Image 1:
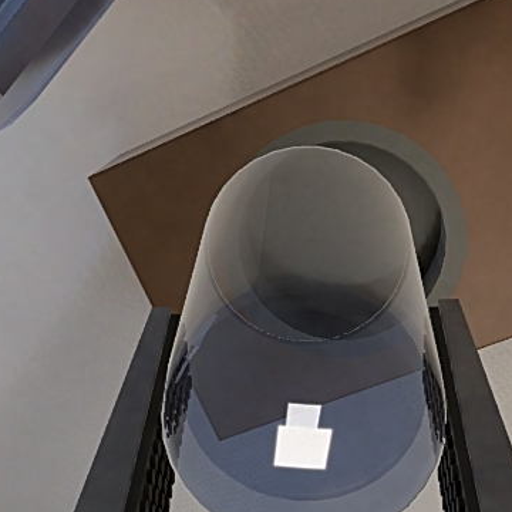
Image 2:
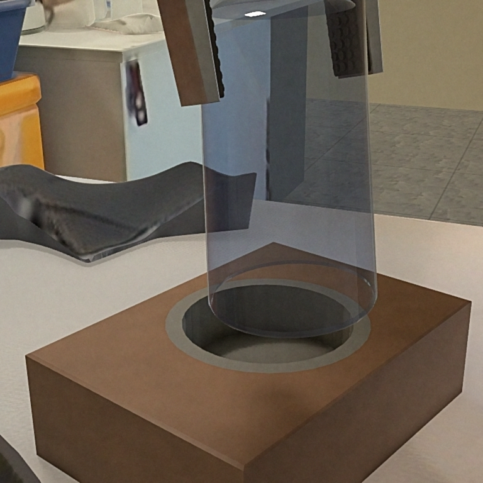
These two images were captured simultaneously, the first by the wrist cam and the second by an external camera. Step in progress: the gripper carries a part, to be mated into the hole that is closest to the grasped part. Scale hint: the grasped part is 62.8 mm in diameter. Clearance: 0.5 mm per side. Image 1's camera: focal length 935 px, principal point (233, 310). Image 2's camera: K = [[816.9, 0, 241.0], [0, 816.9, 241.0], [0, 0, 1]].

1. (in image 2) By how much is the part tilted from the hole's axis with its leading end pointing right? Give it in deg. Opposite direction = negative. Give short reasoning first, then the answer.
Leading end at (292, 297)
50 mm back along its center line: (286, 170)
If it were straight, that would be at (294, 169)
The difference has a component of 7.9 px left
At about 2.85 px/mm, that's 7.9 / 2.85 = 2.8 mm
Its rear end leans asin(2.8 / 50) = 3° that way, so its leading end points right
Final answer: +3
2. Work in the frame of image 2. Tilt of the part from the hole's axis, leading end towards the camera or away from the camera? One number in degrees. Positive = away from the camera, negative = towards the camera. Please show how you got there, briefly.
Leading end at (292, 297)
50 mm back along its center line: (286, 170)
If it were straight, that would be at (294, 169)
The difference has a component of 0.9 px towards the camera
At about 0.81 px/mm, that's 0.9 / 0.81 = 1.1 mm
Its rear end leans asin(1.1 / 50) = 1° that way, so its leading end points away from the camera
Final answer: +1
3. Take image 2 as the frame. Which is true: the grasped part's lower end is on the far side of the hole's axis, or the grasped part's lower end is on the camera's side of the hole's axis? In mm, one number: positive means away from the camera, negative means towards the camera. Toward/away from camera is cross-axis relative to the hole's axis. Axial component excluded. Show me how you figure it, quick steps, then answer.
Image 2: leading end at (292, 297), hole at (267, 320)
Image 1: leading end at (306, 248), hole at (340, 244)
Let g be the gap along the axis, d the offset away from image 2's camera, and s the offset to the right in image 2
s ≈ 9.1 mm
In image 2 it looks 8.5 mm out along the axis: 0.89 g + 0.46 d - 0.01 s = 8.5
In image 1 it looks 2.4 mm out along the axis: 0.27 g + 0.89 d - 0.38 s = 2.4
Solving: g = 7.4 mm, d = 4.3 mm
Final answer: +4.3
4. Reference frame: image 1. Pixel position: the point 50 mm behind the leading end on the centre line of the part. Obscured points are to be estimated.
(305, 302)
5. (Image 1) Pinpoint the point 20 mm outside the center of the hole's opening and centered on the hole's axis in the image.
(338, 262)
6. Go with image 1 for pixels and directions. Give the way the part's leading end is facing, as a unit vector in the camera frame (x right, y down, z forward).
[0.08, -0.34, 0.94]
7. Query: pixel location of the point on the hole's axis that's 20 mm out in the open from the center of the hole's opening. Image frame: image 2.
(268, 271)
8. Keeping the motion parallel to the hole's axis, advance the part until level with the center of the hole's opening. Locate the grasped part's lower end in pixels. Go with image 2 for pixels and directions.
(292, 315)
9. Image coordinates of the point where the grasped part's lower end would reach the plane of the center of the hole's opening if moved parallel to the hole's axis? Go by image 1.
(308, 241)
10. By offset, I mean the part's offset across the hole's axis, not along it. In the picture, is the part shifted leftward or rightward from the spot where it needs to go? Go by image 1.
It's shifted leftward.
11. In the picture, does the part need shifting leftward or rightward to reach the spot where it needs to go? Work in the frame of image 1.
It needs shifting rightward.
